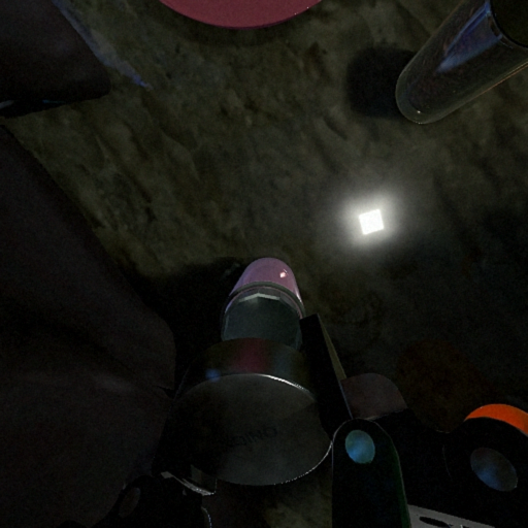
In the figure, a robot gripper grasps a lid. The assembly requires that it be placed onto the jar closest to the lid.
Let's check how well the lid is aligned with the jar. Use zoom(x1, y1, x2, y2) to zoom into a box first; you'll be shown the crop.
zoom(100, 278, 350, 528)
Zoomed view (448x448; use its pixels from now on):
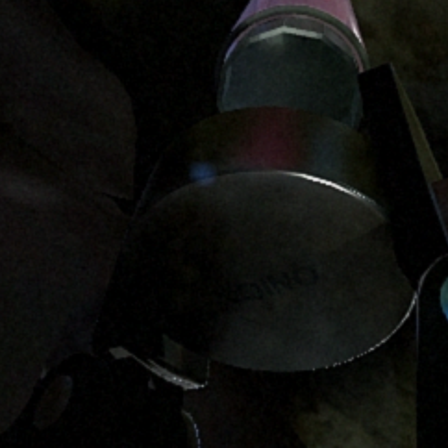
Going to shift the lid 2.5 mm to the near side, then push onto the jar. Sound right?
No. Tilt the lid's tail end 11 degrees to the near side, pivoting on its leading end. Then make that move, and slide it straight on.
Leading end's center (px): (275, 209)
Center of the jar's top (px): (290, 98)
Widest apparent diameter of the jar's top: 148 px
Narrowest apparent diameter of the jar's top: 137 px
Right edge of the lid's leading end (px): (401, 224)
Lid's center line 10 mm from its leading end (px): (269, 266)
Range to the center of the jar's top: 11.6 cm
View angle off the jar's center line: 26 degrees
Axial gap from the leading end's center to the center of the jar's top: 36.6 mm
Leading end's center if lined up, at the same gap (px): (276, 196)
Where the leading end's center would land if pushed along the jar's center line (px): (288, 107)
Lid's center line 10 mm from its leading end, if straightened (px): (268, 256)
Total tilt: 11 degrees
